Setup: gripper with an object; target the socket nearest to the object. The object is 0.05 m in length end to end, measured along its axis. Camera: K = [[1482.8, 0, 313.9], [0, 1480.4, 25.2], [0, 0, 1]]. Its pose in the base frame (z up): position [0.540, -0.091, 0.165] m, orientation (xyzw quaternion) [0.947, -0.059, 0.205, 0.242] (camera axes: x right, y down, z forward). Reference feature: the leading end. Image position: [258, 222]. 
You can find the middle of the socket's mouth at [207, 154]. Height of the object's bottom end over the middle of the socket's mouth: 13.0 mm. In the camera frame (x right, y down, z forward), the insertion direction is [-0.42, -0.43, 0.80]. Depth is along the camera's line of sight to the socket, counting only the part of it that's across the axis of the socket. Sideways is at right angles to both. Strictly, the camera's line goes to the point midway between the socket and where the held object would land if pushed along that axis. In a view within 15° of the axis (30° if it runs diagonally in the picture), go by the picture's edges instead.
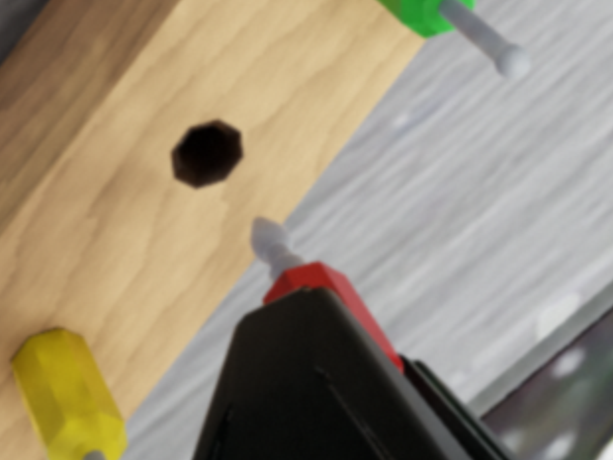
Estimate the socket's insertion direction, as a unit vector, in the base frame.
[0.00, 0.00, -1.00]
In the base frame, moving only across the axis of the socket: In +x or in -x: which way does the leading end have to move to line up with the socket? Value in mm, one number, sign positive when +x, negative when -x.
-1.1
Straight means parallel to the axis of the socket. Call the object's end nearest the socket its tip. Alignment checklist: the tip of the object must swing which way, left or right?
left
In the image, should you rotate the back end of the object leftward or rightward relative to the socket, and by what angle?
Rightward, 3°
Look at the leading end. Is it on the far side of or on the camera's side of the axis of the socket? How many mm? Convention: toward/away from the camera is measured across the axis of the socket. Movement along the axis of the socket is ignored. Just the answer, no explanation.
far side, 1.9 mm
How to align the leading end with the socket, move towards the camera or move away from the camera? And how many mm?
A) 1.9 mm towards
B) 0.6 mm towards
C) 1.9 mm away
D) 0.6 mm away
A
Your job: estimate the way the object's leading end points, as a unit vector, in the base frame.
[0.11, -0.11, -0.99]
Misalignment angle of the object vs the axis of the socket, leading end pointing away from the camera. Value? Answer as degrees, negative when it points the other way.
+8
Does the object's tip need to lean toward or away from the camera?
It needs to lean toward the camera.
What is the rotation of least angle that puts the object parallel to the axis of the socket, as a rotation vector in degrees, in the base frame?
[6, 6, 0]
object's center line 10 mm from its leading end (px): [285, 266]
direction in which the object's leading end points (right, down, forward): [-0.31, -0.36, 0.88]
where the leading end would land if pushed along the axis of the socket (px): [216, 163]
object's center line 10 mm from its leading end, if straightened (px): [294, 272]
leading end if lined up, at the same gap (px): [249, 213]
